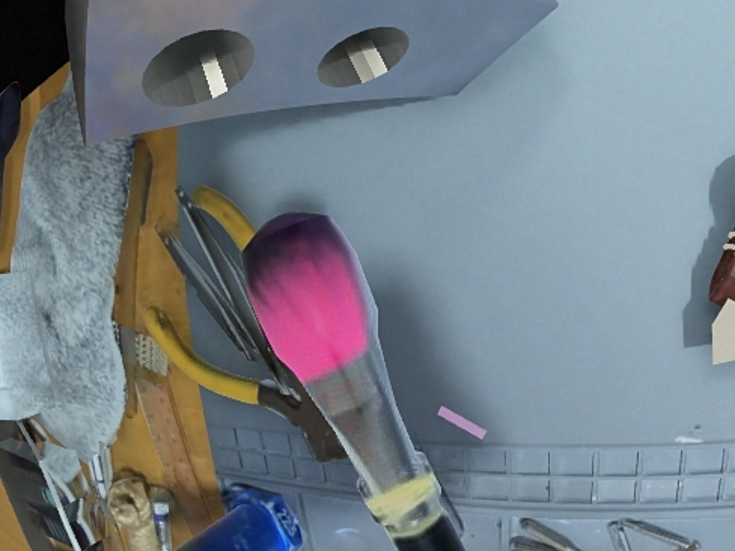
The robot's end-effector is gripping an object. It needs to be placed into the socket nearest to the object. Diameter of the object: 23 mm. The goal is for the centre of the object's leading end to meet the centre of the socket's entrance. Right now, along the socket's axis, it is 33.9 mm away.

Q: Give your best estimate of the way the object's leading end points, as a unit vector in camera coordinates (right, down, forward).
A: [-0.39, -0.91, -0.10]
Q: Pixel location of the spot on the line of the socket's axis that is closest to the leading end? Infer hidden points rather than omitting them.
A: (249, 214)
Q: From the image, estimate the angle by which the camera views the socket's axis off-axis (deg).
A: 53°
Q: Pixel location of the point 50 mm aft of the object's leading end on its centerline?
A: (378, 445)
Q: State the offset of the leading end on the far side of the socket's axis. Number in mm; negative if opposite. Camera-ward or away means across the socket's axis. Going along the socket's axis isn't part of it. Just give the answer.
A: 9.8
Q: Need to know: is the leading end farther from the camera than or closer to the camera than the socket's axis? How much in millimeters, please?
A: Farther, 9.8 mm
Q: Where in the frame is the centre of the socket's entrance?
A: (199, 70)
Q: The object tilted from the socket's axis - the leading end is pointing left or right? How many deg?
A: Left, 1°
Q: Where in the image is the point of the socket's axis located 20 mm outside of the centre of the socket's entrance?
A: (225, 149)
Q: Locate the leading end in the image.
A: (278, 219)
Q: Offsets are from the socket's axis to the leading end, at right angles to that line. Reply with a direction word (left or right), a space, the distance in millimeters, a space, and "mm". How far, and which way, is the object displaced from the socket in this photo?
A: right 4.8 mm
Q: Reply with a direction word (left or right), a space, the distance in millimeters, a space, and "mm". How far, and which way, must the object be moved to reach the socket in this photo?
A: left 4.8 mm
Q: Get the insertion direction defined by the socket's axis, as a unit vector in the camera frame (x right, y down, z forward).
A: [-0.40, -0.91, 0.00]
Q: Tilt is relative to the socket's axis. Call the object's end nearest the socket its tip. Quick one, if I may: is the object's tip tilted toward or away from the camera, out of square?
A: Toward
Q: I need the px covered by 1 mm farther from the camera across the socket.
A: 2.8
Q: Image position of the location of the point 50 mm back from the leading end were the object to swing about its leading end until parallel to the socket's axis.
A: (380, 452)
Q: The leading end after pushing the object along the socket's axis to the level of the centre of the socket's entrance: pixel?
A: (229, 86)
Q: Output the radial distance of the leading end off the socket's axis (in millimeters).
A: 11.0 mm
